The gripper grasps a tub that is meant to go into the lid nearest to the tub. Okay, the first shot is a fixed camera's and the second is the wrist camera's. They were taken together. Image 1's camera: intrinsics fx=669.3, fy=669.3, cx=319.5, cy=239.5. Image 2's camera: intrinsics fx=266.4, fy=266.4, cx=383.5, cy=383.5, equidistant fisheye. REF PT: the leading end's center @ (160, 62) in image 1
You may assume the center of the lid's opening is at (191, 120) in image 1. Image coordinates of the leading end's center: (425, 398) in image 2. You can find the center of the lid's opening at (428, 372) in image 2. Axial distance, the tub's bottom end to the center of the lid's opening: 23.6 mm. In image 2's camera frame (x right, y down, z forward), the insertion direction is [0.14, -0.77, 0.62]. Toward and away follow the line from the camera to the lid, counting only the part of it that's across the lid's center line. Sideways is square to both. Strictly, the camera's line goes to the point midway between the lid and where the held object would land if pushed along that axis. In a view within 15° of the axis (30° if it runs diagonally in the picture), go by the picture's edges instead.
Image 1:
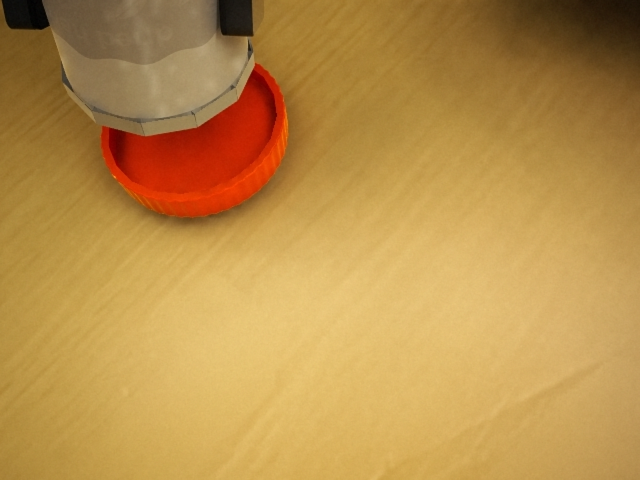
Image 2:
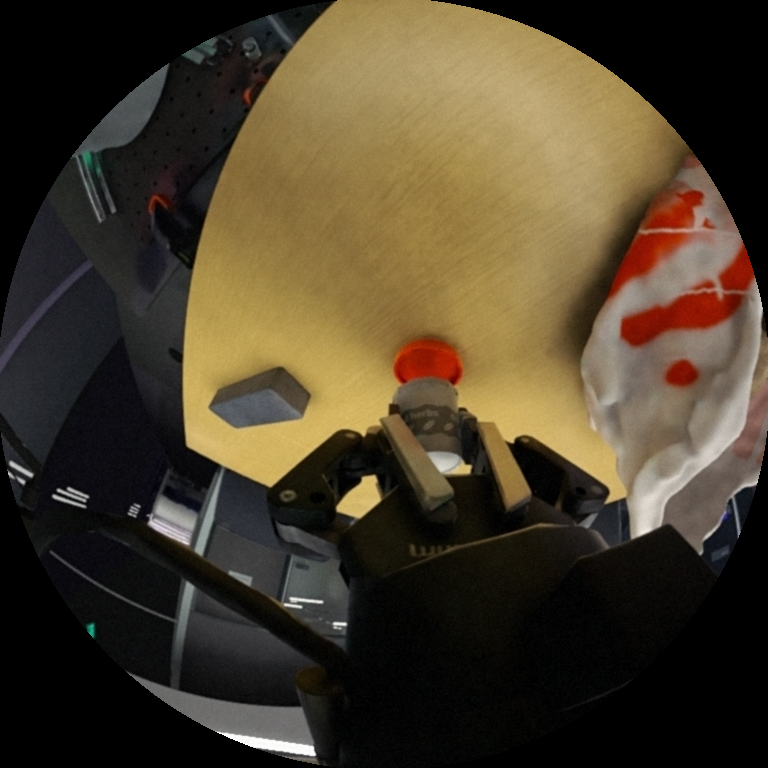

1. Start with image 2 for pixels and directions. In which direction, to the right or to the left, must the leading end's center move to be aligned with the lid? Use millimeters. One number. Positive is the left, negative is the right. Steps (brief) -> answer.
Leading end at (425, 398), lid at (428, 372)
Gap along the axis ≈ 23.6 mm
Pushed straight in, it lands at (426, 373)
Its miss has a component of 1.2 px to the left
Scale that way ≈ 1.34 px/mm
Offset = 1.2 / 1.34 = 0.9 mm
=> -0.9
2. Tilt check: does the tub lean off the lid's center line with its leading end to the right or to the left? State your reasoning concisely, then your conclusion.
Leading end at (425, 398)
30 mm back along its center line: (429, 436)
If it were straight, that would be at (422, 437)
The difference has a component of 6.4 px to the right
At about 1.6 px/mm, that's 6.4 / 1.6 = 4.0 mm
Its back end leans asin(4.0 / 30) = 8° that way, so its leading end points to the left
=> Left
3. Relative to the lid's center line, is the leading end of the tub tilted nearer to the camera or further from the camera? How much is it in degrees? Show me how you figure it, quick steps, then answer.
If it were straight, the tub would be seen about 53° from end-on
It's seen about 52° from end-on
Its back end leans 53 - 52 = 1° nearer to the camera, so its leading end points further from the camera
=> 1° further
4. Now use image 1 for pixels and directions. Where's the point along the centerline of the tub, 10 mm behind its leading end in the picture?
(152, 30)
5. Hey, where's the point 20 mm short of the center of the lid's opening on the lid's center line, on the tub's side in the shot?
(168, 70)
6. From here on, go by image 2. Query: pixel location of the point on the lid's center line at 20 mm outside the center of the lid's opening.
(426, 394)
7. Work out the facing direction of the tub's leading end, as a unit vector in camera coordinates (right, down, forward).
[0.01, -0.75, 0.66]
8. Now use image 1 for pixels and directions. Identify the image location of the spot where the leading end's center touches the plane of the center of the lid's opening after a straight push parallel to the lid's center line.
(188, 122)
